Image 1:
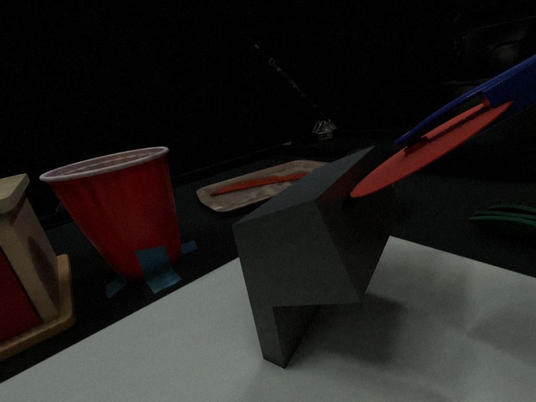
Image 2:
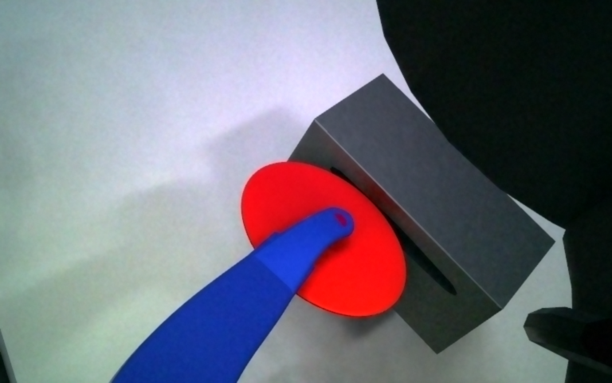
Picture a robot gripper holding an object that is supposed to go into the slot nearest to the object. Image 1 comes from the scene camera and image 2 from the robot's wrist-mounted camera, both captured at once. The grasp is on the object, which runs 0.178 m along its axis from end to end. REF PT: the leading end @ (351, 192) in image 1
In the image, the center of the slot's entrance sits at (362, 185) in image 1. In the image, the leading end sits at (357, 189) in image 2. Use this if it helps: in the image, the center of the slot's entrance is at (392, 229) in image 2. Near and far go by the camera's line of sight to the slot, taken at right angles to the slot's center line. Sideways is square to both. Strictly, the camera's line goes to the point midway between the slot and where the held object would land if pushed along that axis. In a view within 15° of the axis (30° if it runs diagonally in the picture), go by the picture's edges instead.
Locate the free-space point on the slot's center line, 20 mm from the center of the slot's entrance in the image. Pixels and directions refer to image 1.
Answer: (406, 171)

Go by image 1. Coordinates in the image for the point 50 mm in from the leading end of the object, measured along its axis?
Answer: (475, 116)

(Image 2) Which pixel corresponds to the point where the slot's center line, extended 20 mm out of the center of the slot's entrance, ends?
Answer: (360, 259)

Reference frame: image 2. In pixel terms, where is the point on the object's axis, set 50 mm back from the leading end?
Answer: (303, 268)

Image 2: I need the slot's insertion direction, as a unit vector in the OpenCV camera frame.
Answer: [0.62, -0.47, 0.63]

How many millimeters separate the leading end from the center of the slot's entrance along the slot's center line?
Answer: 1.0 mm

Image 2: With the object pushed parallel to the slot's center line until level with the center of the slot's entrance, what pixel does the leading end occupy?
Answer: (358, 188)

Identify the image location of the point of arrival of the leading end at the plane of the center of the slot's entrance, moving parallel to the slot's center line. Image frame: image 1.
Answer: (349, 193)

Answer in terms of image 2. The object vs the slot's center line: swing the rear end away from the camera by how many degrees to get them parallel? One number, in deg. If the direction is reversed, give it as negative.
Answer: 13

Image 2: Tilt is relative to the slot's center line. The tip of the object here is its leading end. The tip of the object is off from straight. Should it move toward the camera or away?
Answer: toward

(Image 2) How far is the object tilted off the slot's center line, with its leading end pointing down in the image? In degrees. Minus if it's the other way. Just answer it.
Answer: -10

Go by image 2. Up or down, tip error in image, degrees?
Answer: Up 10°
